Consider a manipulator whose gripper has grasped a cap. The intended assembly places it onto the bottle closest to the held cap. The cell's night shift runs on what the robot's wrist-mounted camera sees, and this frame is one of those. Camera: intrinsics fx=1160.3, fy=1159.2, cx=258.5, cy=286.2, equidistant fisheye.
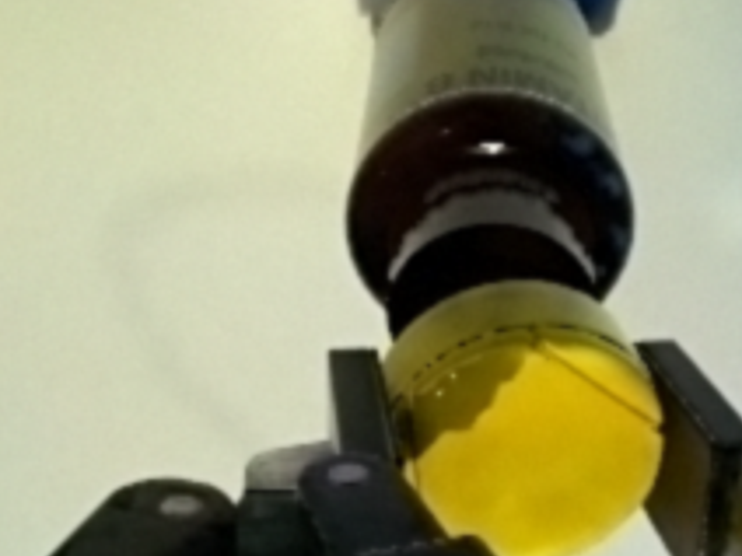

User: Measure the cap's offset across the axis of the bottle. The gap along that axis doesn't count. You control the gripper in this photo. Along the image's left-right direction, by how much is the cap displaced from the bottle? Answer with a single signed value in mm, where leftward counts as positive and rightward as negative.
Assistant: -2 mm

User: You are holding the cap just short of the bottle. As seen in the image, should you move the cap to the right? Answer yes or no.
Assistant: No

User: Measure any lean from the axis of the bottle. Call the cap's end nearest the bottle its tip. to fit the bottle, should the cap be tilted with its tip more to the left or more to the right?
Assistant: right

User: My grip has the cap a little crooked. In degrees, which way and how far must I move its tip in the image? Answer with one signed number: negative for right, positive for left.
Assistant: -10.2°

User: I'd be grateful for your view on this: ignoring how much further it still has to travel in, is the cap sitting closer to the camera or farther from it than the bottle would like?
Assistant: farther

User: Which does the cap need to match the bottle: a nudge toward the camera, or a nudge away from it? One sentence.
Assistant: It needs a nudge toward the camera.

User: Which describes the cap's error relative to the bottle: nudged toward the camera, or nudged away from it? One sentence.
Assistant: It's nudged away from the camera.
